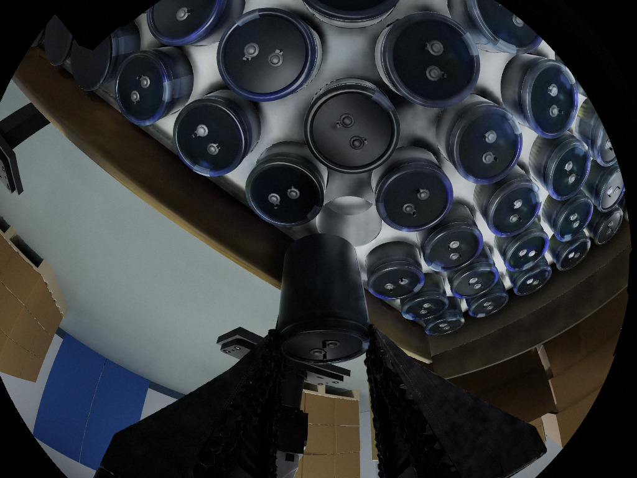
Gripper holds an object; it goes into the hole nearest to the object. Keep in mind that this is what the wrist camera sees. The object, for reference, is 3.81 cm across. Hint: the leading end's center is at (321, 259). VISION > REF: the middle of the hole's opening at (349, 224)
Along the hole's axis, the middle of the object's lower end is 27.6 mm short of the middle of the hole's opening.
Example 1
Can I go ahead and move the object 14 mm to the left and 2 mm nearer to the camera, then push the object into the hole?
No. That move goes the wrong way. Tilt the object's rear end 7° to the left and 2° further from the camera, pivoting on its leading end. Move the object 14 mm to the right and 2 mm nearer to the camera. Then guide it straight in.

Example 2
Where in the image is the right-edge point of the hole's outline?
(381, 226)

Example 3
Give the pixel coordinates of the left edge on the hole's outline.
(316, 221)

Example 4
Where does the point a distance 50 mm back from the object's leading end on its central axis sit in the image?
(324, 350)

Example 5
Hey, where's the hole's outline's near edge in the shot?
(352, 196)

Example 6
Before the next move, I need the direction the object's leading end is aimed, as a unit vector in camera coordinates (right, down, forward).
[-0.02, -0.66, 0.75]

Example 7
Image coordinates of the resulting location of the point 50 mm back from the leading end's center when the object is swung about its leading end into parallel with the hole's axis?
(308, 351)

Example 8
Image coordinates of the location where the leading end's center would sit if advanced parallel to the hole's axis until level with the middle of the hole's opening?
(325, 225)

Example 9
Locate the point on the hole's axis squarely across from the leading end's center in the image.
(348, 258)

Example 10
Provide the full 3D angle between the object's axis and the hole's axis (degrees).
8°
